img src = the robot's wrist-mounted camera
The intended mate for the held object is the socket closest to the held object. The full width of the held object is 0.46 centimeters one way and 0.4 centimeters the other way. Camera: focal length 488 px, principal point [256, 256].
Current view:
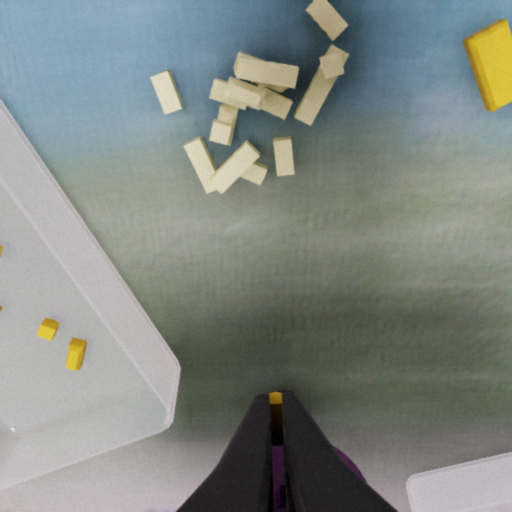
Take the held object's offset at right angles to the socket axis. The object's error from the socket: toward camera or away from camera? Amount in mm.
Away from camera, 5.1 mm.
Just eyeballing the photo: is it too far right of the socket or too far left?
It's too far left.
